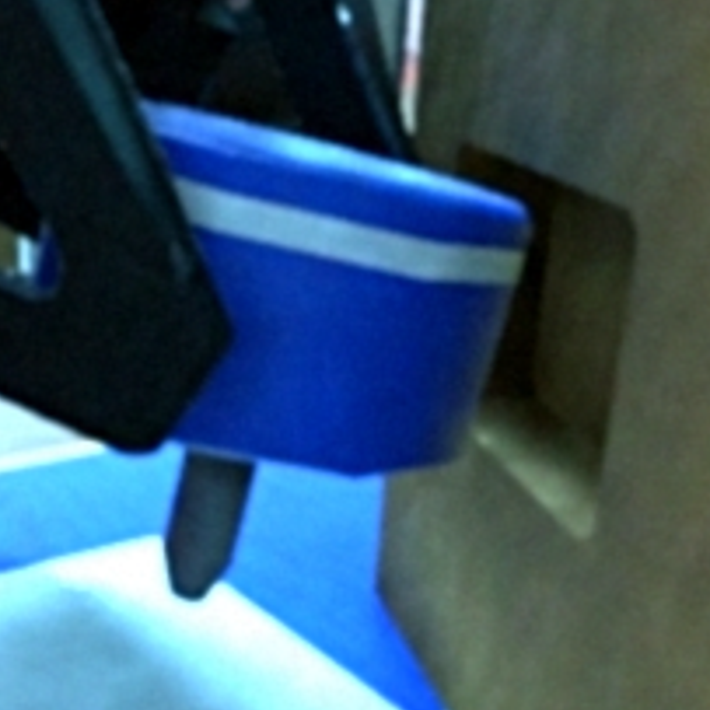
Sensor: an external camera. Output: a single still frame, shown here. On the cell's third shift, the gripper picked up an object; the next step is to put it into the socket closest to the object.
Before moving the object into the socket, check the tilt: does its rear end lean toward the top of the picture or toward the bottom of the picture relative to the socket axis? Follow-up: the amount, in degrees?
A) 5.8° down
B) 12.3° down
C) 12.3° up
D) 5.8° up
C
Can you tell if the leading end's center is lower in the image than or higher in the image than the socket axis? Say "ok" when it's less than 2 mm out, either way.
ok
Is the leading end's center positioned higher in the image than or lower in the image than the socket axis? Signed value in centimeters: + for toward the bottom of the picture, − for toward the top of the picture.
0.0
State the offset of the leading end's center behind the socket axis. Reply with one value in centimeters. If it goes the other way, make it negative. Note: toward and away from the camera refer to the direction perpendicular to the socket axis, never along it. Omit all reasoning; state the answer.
0.0
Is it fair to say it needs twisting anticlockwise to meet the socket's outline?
No
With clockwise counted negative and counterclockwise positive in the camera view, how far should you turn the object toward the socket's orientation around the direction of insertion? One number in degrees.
-2.5°
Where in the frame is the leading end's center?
[469, 325]
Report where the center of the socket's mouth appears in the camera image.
[516, 321]
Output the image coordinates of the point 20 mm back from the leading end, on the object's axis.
[284, 283]
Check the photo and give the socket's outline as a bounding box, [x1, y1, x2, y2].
[433, 137, 641, 550]
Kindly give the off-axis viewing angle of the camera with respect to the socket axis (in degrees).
68.5
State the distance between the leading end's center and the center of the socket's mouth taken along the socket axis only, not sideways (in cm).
0.5
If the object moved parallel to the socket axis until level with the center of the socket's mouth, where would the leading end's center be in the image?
[516, 324]
